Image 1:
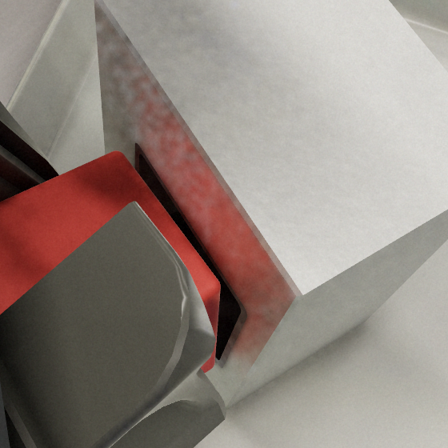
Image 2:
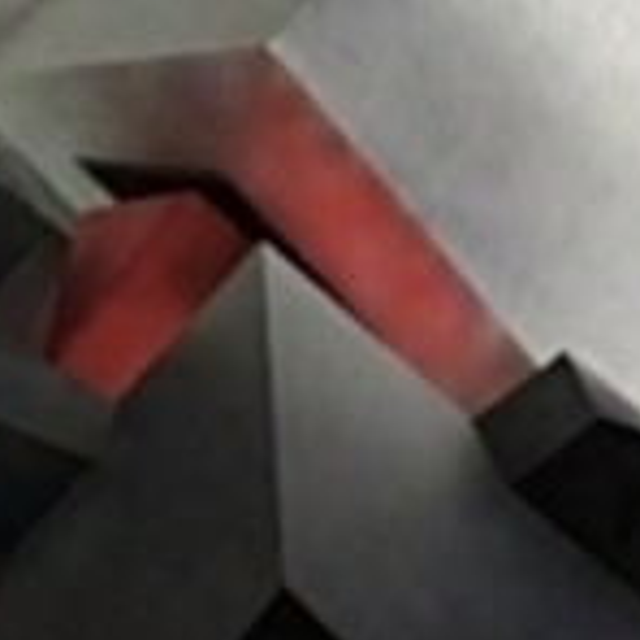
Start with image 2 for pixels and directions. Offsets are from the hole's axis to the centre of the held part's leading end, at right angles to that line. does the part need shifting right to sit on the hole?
no
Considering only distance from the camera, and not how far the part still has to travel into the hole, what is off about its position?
It is too close to the camera
